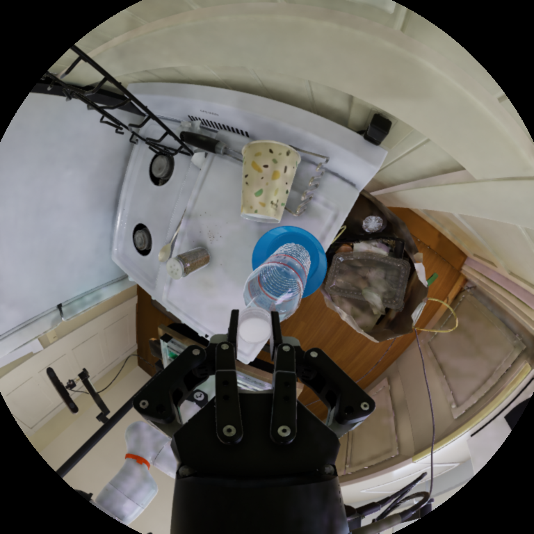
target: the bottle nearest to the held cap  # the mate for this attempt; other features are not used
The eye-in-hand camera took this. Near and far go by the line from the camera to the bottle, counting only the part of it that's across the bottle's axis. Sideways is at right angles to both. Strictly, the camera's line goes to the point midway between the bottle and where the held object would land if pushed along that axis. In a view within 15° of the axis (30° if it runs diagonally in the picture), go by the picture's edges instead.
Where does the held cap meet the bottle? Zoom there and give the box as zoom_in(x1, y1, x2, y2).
zoom_in(220, 280, 320, 380)
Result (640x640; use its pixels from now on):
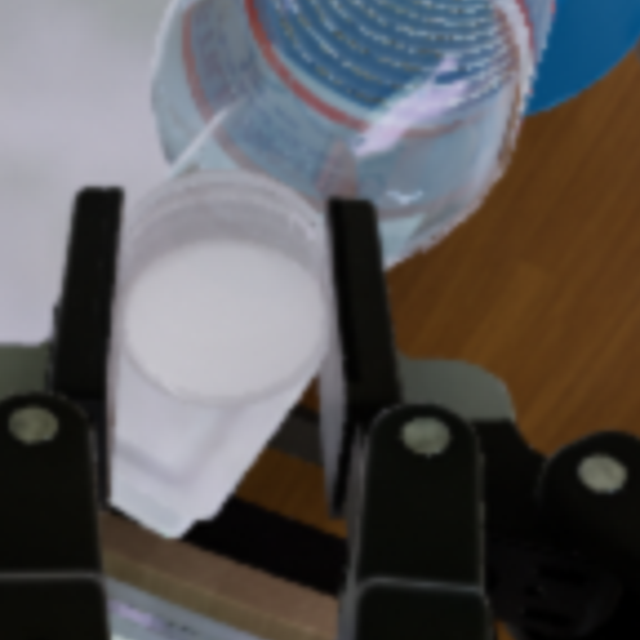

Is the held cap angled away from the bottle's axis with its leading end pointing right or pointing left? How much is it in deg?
18° left

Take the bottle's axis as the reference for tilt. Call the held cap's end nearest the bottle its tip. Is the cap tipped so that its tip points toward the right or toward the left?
Its tip points toward the left.

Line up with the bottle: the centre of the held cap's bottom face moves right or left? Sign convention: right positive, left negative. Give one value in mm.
-0.4
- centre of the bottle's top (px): (244, 223)
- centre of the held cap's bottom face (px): (222, 262)
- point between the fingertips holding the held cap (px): (222, 250)
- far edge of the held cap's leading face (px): (176, 339)
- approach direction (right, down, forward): [0.28, -0.28, 0.92]
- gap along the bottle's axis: 9.1 mm
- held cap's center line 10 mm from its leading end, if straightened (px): (195, 302)
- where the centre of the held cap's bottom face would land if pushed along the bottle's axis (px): (245, 228)
